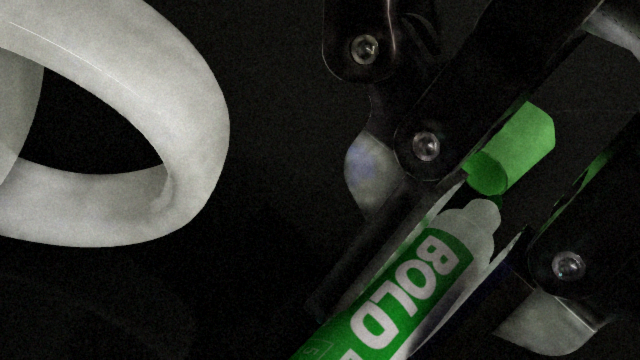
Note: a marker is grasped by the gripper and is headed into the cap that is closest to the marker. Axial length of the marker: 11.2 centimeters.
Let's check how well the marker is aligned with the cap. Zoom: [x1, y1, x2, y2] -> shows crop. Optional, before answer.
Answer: [400, 90, 580, 270]
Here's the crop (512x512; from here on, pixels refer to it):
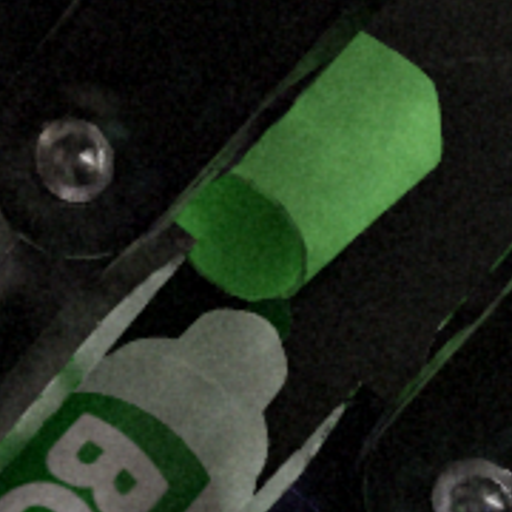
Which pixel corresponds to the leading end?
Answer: (282, 304)
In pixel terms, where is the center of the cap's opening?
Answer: (235, 236)
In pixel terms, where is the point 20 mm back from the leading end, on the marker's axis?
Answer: (177, 422)
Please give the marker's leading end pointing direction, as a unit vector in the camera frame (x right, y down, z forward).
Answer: [0.61, -0.47, 0.64]
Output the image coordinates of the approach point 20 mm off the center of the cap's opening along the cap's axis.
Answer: (114, 362)
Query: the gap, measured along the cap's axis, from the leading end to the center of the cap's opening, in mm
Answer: 5.5
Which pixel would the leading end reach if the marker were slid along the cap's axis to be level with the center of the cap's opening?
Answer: (313, 269)
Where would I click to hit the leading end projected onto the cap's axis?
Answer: (203, 269)
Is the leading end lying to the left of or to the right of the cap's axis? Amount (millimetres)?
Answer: 7.3 mm right
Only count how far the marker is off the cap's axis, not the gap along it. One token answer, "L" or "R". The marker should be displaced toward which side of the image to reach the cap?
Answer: L
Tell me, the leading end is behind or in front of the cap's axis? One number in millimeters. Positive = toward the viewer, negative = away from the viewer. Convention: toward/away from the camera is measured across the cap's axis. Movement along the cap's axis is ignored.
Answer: 3.6
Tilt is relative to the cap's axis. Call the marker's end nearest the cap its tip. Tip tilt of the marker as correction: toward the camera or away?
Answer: As correction, the tip should be tilted 10° toward the camera.
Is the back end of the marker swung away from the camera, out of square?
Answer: No
